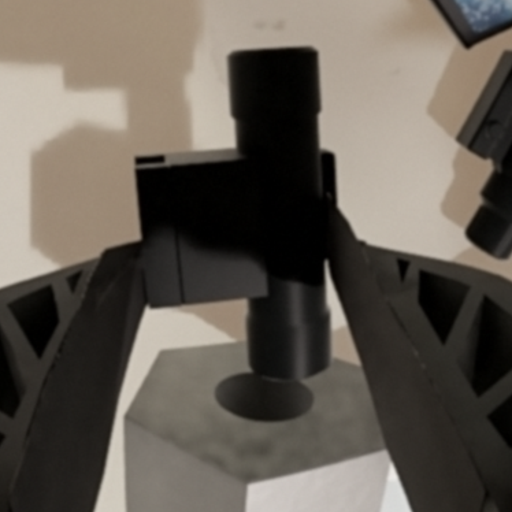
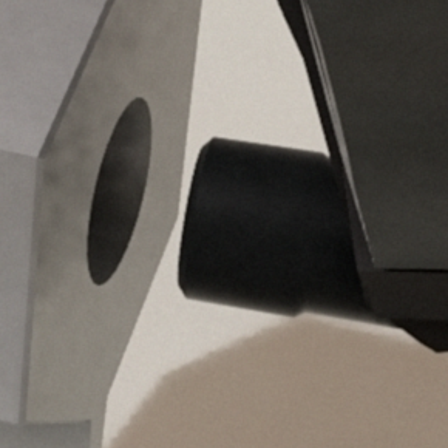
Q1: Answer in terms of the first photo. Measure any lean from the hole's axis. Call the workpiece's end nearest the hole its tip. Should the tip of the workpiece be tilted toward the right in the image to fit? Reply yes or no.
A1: no
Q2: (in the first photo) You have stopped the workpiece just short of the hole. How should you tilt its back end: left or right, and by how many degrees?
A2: Right, 8°
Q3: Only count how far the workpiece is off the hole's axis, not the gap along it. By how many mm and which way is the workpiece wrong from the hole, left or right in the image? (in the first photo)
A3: 4.8 mm right
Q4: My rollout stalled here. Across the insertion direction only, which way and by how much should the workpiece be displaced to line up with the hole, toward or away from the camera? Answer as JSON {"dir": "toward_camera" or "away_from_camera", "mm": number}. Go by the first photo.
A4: {"dir": "away_from_camera", "mm": 1.5}
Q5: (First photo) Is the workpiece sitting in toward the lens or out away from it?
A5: in
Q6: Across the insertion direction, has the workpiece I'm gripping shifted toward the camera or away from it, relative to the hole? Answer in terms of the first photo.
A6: It has shifted toward the camera.
